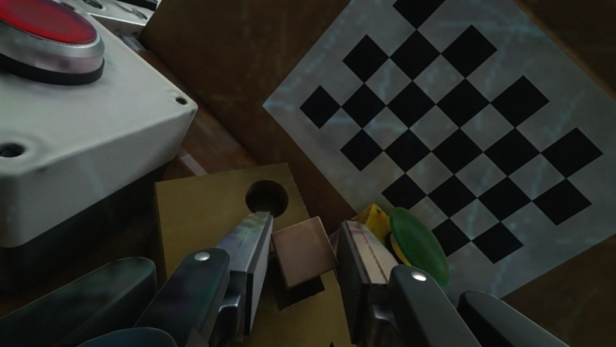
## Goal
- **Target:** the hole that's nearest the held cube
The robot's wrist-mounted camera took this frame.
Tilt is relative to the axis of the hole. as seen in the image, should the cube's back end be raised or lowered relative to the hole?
it should be raised.

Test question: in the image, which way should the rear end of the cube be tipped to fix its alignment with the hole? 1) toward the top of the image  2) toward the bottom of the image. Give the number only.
1

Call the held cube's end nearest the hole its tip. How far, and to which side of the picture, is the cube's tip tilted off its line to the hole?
13° to the right

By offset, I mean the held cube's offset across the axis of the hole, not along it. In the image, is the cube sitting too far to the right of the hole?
Yes

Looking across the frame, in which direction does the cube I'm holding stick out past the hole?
To the right.

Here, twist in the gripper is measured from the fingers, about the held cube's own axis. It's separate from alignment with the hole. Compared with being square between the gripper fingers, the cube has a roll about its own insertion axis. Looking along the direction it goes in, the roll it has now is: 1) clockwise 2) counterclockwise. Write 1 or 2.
2

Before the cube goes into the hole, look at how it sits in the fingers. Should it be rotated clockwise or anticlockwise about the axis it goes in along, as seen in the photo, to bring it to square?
It should be rotated clockwise.

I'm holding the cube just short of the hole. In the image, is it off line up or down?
up
